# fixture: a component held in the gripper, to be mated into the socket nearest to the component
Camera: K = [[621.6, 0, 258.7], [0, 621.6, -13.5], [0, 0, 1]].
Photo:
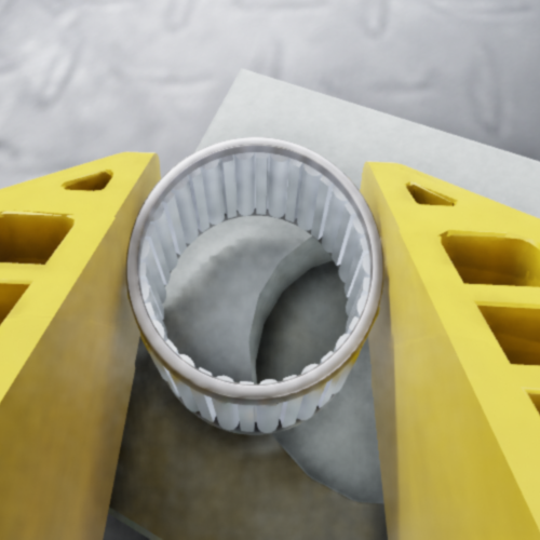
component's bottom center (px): (255, 307)
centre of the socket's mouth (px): (371, 345)
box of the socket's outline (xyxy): [250, 225, 499, 505]
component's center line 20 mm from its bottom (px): (255, 256)
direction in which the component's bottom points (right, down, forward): [0.00, 0.70, 0.72]
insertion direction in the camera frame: [0.07, 0.70, 0.71]
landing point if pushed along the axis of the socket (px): (256, 314)

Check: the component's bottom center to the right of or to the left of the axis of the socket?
left

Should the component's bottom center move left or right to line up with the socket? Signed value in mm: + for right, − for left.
17.1

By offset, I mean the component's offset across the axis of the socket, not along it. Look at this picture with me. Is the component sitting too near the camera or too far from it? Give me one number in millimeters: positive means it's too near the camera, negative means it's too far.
-4.0 mm

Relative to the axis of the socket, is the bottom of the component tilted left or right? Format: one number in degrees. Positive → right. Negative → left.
-4
